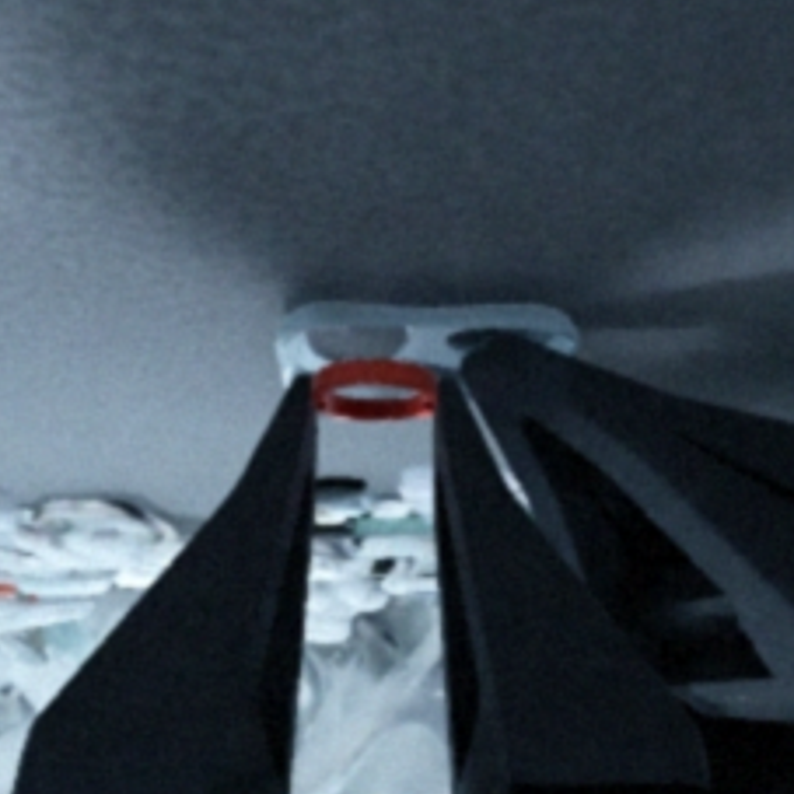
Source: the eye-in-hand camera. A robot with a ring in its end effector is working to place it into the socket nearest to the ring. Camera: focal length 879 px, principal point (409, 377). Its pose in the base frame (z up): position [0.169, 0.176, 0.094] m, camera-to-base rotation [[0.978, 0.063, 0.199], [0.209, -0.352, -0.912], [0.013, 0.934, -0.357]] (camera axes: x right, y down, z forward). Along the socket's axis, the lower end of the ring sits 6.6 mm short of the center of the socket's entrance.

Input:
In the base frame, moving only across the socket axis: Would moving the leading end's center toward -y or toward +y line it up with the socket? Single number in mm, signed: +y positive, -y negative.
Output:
-7.0

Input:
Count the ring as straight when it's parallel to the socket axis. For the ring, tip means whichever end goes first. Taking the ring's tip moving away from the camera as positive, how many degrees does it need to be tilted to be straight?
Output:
6°

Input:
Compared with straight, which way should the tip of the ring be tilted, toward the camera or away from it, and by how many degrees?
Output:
Away from the camera, 6°

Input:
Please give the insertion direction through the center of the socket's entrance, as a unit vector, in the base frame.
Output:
[0.00, 0.00, -1.00]
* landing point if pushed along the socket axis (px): (375, 346)
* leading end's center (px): (375, 381)

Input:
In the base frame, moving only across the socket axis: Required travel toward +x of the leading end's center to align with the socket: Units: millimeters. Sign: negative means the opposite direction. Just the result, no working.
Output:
10.4
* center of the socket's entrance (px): (424, 365)

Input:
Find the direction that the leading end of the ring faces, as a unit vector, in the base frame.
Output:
[-0.01, 0.10, -0.99]

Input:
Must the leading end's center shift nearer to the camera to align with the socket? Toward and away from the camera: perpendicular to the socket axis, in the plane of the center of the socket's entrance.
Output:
no
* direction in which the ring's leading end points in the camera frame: [0.00, -0.96, 0.26]
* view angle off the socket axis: 68°
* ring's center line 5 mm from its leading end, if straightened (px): (375, 409)
